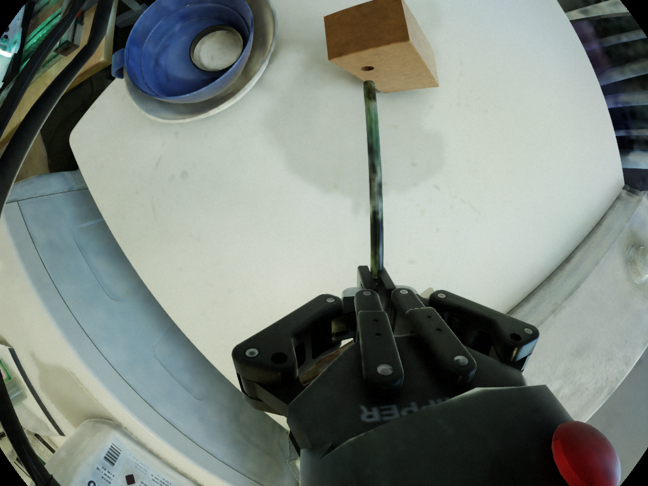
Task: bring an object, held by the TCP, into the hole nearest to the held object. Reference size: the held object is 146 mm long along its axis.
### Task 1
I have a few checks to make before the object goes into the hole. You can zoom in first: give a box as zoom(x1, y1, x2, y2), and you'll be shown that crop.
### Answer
zoom(310, 40, 410, 140)
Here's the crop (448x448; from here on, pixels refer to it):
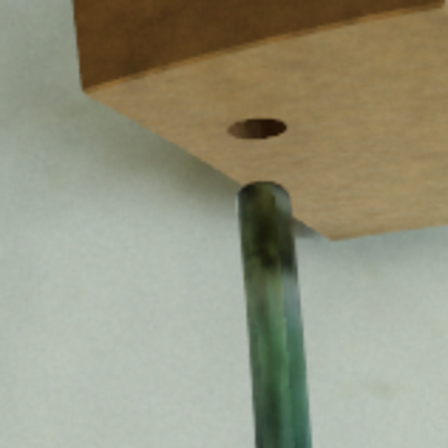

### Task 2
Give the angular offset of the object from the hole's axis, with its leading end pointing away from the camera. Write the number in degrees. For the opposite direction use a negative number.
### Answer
12

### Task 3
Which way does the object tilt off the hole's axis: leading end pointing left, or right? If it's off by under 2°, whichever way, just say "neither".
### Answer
neither

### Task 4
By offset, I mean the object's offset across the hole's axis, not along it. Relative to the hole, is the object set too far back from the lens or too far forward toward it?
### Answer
Too far back from the lens, 1.8 mm.

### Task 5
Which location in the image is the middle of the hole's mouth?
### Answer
(257, 129)

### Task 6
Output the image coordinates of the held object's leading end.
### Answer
(262, 190)

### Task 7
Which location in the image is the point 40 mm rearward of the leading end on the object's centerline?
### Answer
(280, 424)

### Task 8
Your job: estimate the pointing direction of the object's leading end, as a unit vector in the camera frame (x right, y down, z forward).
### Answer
[-0.02, -1.00, -0.06]

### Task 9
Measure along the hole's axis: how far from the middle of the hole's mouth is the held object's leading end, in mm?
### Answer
10.0 mm

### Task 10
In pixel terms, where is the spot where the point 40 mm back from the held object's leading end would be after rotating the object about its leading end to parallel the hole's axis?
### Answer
(287, 437)

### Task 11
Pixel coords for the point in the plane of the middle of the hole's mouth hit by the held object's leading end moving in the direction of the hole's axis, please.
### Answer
(255, 133)

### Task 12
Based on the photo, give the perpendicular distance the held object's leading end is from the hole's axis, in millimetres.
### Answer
1.9 mm
